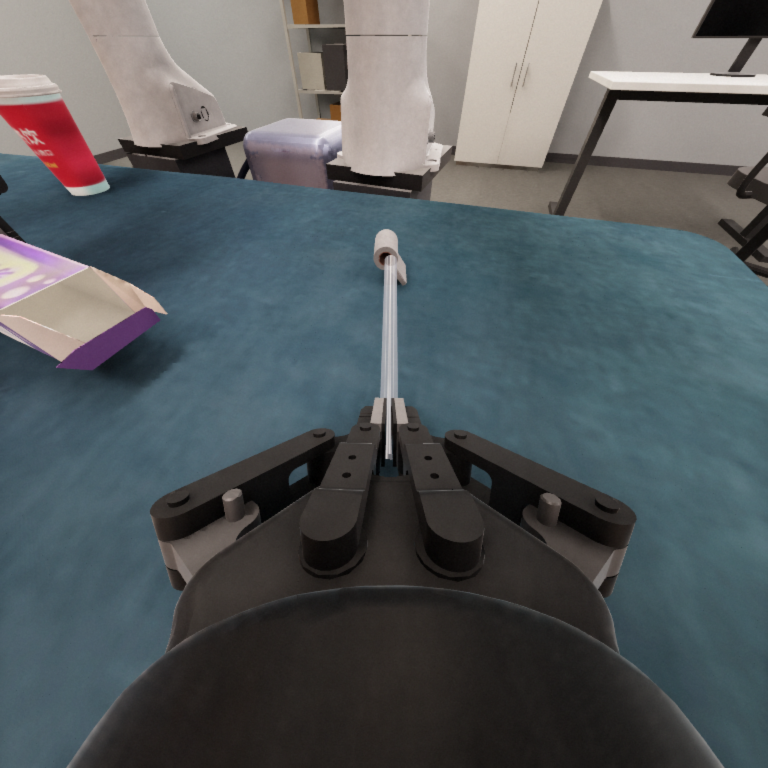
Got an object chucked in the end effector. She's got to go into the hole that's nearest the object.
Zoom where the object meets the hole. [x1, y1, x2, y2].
[350, 220, 450, 320]
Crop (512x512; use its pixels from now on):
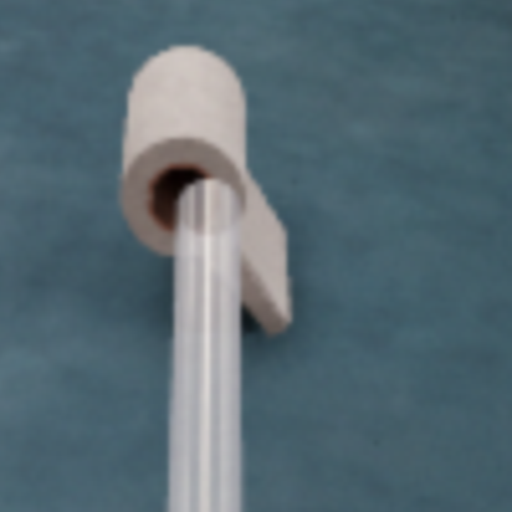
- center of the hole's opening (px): (183, 199)
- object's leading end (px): (208, 208)
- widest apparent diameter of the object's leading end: 62 px
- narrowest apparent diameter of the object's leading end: 56 px
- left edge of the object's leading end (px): (177, 207)
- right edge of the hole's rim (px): (215, 200)
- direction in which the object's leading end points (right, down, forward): [0.02, -0.84, 0.55]
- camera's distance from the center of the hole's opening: 27.4 cm
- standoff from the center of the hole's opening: 2.3 mm
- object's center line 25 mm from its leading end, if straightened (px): (207, 284)
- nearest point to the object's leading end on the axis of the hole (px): (182, 205)
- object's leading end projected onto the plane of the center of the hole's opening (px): (208, 201)
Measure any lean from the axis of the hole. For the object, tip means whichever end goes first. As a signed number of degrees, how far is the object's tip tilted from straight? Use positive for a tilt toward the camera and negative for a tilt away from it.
+5.3°
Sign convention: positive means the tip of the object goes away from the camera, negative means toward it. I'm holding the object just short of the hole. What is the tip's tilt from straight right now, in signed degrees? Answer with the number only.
-5.3
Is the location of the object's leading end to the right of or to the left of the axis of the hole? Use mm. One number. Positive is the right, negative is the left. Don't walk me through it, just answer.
4.6
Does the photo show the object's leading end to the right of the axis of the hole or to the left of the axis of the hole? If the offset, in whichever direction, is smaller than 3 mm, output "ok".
right
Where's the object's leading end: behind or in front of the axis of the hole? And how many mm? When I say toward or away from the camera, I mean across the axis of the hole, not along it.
0.3 mm behind
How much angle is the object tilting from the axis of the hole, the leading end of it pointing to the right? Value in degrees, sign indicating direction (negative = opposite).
-0.1
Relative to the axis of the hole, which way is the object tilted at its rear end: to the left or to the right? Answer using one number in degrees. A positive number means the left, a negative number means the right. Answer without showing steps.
-0.1
